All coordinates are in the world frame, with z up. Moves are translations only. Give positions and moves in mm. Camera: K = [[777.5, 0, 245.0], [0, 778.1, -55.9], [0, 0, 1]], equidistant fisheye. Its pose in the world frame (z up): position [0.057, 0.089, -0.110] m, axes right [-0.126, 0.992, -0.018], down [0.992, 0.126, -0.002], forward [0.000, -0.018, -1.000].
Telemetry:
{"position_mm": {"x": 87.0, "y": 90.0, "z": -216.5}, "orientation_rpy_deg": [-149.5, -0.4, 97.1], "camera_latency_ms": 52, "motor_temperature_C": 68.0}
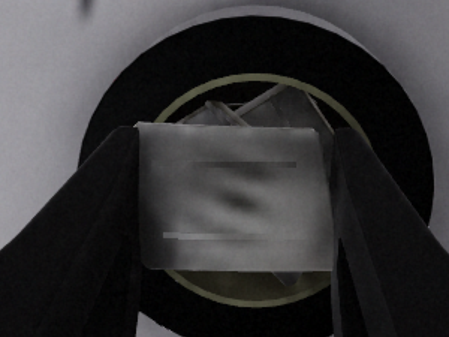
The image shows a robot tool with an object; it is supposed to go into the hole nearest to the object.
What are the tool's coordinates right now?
{"x": 87.0, "y": 90.0, "z": -216.5}
